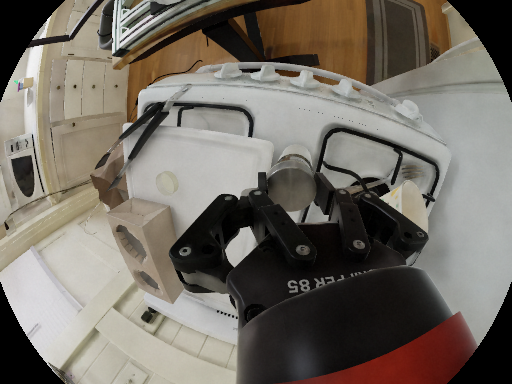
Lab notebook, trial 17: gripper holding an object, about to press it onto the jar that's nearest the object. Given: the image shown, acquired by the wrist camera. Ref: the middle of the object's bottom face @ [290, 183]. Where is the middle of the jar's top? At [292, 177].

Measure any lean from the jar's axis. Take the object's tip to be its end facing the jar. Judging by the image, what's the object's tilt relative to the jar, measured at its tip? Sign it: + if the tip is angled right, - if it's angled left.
-7°
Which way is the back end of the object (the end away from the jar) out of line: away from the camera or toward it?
Away from the camera
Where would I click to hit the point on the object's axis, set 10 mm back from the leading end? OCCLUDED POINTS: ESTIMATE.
[290, 189]
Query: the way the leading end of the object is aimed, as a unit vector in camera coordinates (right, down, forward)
[0.13, -0.53, 0.84]
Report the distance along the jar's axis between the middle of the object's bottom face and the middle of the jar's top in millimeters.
Can't tell exactly from this far: about 19 to 39 mm. A closer look would settle it.
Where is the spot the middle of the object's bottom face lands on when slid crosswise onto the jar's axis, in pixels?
[291, 185]
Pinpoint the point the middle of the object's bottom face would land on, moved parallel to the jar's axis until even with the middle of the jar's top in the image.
[292, 175]
